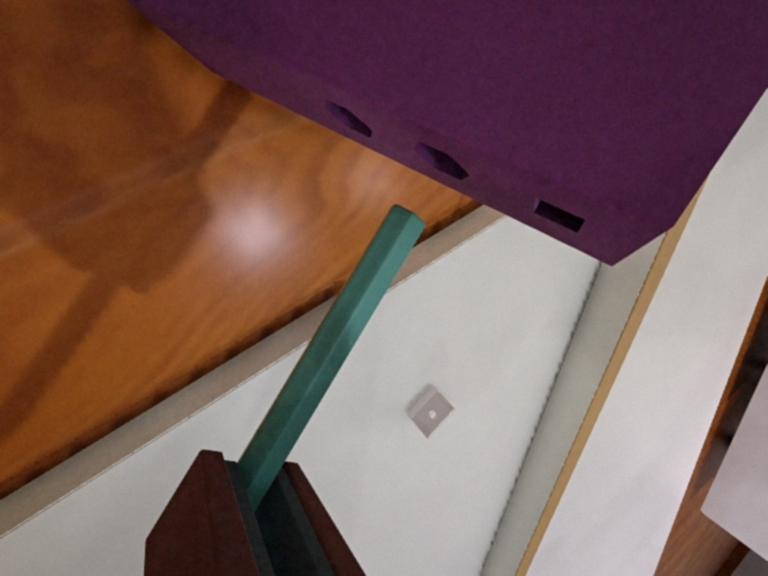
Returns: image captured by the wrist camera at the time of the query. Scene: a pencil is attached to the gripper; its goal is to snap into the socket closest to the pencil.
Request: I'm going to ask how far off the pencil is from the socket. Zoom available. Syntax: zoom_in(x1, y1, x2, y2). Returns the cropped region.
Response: zoom_in(300, 120, 520, 340)
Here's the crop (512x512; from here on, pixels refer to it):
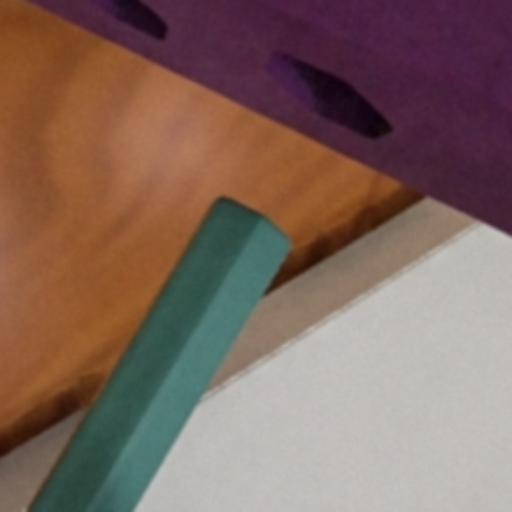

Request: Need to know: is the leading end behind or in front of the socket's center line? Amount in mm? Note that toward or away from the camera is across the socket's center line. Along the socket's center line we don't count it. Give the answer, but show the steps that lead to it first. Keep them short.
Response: Leading end at [253, 220], socket at [327, 97]
Gap along the axis ≈ 11.7 mm
Pushed straight in, it lands at [321, 104]
Its miss has a component of 9.1 px away from the viewer
Scale that way ≈ 3.1 px/mm
Offset = 9.1 / 3.1 = 2.9 mm
Answer: 2.9 mm behind

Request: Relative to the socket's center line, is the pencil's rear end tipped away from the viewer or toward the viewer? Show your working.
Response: If it were straight, the pencil would be seen about 84° from end-on
It's seen about 77° from end-on
Its rear end leans 84 - 77 = 7° toward the viewer, so its leading end points away from the viewer
Answer: Toward
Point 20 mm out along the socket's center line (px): [206, 301]
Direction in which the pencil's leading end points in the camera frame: [0.51, -0.86, 0.03]
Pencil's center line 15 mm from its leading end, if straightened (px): [168, 364]
